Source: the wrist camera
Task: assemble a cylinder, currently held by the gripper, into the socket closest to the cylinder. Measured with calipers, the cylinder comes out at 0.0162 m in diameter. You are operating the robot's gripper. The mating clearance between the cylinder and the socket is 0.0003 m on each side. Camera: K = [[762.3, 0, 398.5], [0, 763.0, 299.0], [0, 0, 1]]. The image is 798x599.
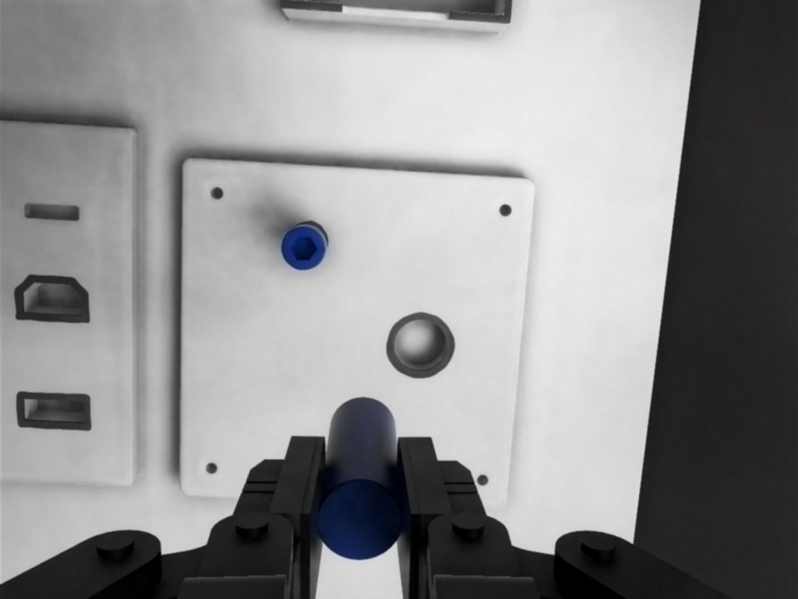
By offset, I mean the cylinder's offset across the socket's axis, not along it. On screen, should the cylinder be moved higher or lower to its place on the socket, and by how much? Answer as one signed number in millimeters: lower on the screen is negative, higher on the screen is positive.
+6.3 mm
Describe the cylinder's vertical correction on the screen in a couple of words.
Move it up
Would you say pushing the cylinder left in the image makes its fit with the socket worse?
Yes
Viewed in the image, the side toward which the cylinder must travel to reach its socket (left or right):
Right
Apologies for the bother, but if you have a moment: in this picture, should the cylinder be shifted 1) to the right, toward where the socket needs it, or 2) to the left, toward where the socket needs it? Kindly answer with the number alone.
1
